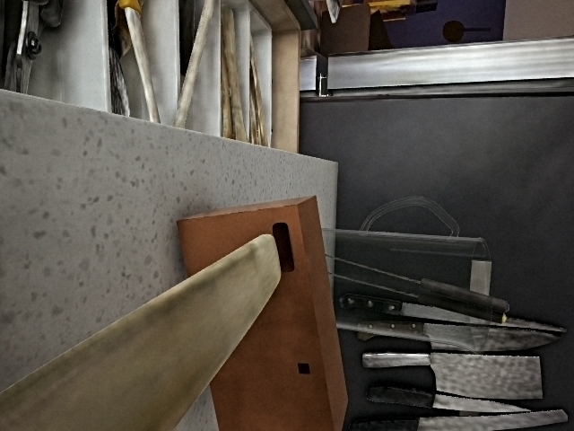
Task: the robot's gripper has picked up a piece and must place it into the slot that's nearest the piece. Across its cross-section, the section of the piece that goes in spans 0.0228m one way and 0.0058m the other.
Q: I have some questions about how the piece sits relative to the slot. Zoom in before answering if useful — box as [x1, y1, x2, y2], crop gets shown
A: [100, 140, 320, 360]
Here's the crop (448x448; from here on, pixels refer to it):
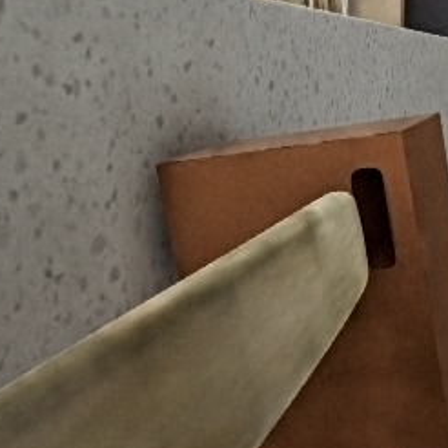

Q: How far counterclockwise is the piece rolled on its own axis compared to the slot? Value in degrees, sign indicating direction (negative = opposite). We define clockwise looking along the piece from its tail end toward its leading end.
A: 2

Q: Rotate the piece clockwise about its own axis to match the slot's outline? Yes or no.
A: yes

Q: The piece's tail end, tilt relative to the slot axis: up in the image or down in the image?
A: up

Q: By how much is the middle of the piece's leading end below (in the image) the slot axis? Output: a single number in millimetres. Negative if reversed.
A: -0.7

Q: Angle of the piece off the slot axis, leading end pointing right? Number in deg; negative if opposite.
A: -7

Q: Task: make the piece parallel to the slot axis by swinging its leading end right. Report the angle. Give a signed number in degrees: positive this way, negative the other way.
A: 7

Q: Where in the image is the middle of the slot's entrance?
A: [373, 219]

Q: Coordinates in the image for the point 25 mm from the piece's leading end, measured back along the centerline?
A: [323, 263]

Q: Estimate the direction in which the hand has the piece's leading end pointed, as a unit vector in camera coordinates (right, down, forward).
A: [0.19, -0.11, 0.98]

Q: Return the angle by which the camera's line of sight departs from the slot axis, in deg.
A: 23

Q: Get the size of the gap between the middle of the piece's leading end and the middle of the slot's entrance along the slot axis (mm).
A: 16.0

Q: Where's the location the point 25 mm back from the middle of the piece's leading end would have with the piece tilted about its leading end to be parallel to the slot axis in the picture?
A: [308, 269]

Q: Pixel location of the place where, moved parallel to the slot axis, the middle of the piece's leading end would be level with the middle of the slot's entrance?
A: [375, 216]
